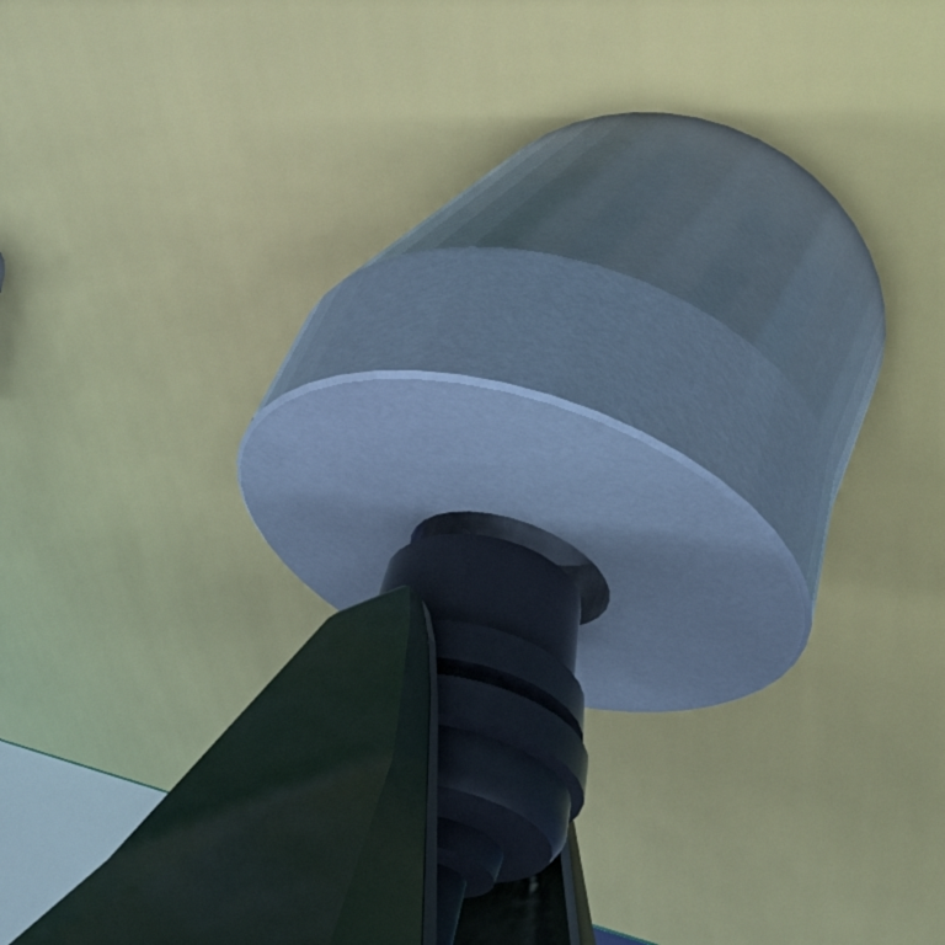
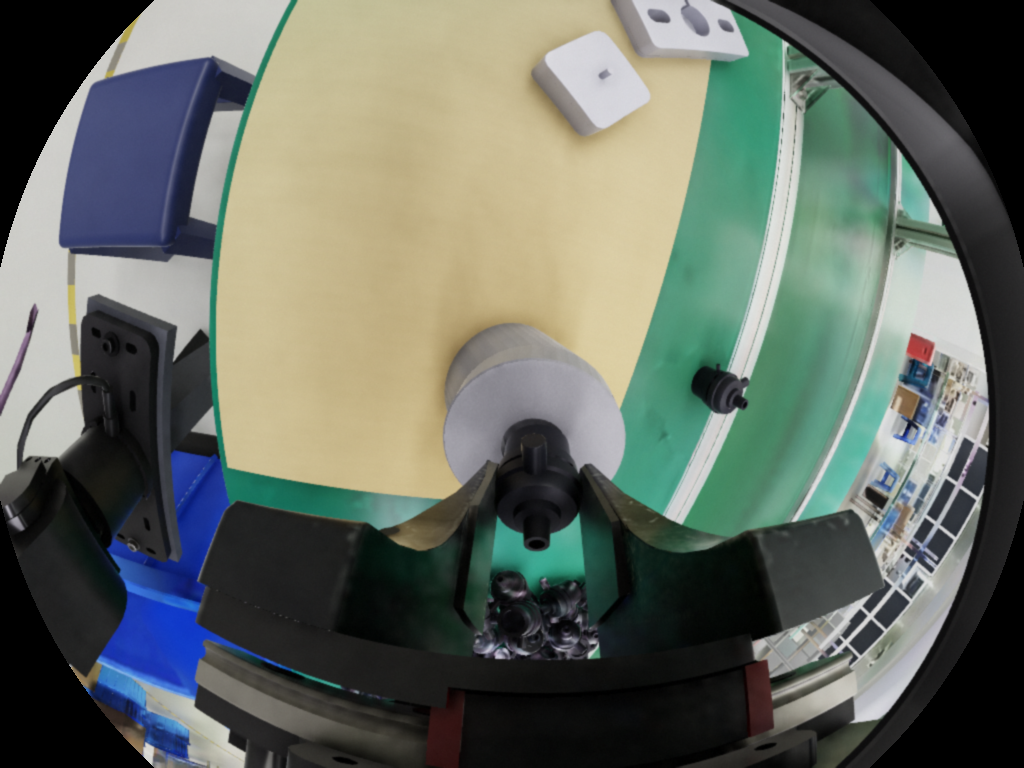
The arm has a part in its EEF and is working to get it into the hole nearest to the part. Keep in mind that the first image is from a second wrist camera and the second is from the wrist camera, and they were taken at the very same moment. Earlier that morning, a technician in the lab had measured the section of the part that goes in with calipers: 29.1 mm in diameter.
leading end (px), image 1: [481, 594]
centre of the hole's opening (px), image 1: [508, 573]
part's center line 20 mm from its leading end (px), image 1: [456, 720]
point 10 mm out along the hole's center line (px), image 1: [487, 632]
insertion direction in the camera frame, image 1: [0.31, -0.79, 0.54]
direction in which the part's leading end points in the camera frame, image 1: [0.17, -0.76, 0.63]
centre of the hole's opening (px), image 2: [533, 448]
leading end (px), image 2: [537, 449]
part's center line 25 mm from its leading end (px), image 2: [537, 491]
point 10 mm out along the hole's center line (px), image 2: [533, 459]
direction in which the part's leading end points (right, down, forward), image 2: [0.06, -0.50, 0.86]
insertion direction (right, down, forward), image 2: [0.07, -0.35, 0.93]
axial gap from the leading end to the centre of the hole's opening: 0.48 cm
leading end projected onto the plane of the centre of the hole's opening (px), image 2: [537, 444]
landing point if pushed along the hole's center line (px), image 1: [491, 566]
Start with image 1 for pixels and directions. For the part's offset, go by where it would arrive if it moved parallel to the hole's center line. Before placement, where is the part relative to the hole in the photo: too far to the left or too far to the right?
It's too far to the left.
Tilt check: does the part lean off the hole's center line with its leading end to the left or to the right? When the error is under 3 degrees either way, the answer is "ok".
left
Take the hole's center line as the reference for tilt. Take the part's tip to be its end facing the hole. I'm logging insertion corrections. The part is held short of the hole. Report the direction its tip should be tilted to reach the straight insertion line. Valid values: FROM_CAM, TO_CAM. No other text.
TO_CAM
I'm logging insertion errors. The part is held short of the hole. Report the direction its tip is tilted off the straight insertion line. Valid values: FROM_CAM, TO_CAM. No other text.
FROM_CAM
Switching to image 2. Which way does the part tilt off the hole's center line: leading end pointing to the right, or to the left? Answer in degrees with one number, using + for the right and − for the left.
-1
